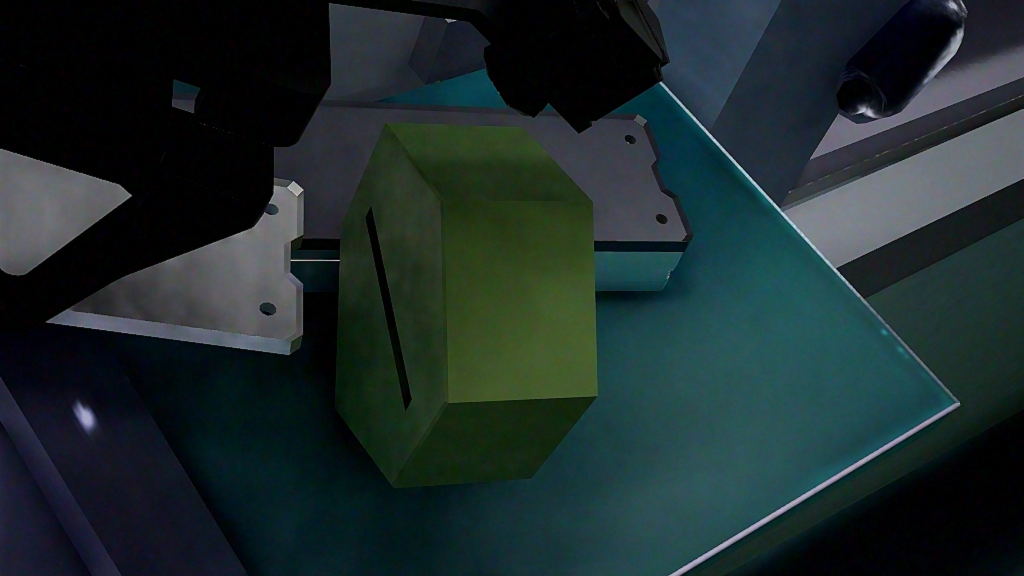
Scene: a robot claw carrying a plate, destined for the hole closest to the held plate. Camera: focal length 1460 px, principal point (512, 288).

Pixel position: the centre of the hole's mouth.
(387, 304)
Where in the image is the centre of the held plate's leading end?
(302, 265)
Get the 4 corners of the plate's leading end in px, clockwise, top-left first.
(304, 184), (304, 338), (299, 351), (301, 197)
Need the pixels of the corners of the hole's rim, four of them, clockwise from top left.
(370, 204), (411, 400), (405, 411), (365, 217)
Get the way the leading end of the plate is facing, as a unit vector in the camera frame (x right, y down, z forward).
[0.95, 0.15, 0.29]
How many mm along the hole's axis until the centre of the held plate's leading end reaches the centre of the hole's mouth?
17.1 mm
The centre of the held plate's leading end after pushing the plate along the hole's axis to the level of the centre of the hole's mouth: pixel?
(372, 264)
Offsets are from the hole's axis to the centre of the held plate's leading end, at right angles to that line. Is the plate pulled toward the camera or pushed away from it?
pushed
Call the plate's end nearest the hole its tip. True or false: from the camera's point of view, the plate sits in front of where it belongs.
False
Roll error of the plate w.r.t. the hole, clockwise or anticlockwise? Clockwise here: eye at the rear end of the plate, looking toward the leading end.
Anticlockwise
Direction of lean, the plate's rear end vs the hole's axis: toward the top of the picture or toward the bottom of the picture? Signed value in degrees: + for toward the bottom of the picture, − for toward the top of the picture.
-9
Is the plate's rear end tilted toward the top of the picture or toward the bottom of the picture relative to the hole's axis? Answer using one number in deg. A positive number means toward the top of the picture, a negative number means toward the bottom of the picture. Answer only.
+9
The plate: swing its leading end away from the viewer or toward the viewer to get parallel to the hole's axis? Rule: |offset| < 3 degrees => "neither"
Away
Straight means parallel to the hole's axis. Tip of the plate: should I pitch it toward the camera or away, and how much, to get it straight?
Away, 6°
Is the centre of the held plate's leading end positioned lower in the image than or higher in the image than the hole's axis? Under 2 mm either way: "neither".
Higher
